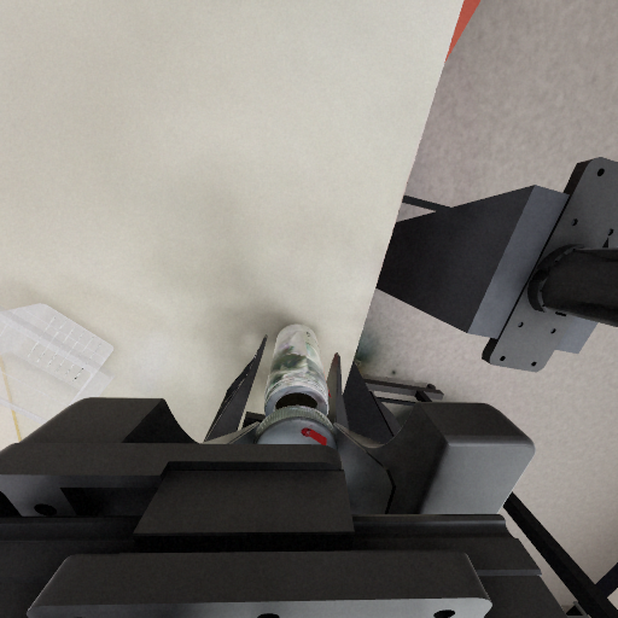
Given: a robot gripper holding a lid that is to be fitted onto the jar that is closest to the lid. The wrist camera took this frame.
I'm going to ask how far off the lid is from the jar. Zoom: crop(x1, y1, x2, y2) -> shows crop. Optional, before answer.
crop(210, 350, 360, 500)
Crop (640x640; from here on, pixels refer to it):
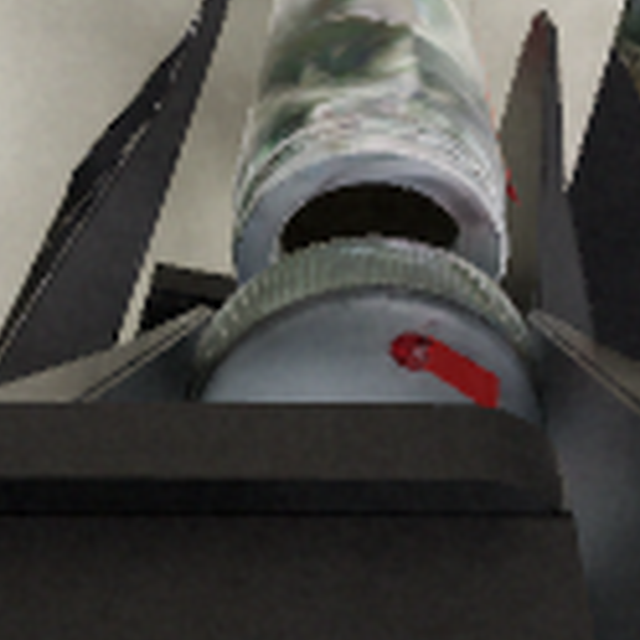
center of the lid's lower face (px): (365, 389)
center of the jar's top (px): (369, 265)
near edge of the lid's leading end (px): (366, 232)
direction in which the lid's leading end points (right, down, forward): [-0.08, -0.17, 0.98]
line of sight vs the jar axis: 44 degrees
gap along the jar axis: 15.0 mm
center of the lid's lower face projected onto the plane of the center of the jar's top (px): (366, 308)
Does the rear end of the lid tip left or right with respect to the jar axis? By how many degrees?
1 degree right
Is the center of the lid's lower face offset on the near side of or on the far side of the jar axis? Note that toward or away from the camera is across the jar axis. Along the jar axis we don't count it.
far side
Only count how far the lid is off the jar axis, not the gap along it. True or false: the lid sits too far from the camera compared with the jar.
True
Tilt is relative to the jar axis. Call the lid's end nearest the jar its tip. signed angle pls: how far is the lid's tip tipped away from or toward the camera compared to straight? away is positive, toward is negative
+7°
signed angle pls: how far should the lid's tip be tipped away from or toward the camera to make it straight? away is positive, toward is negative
-7°
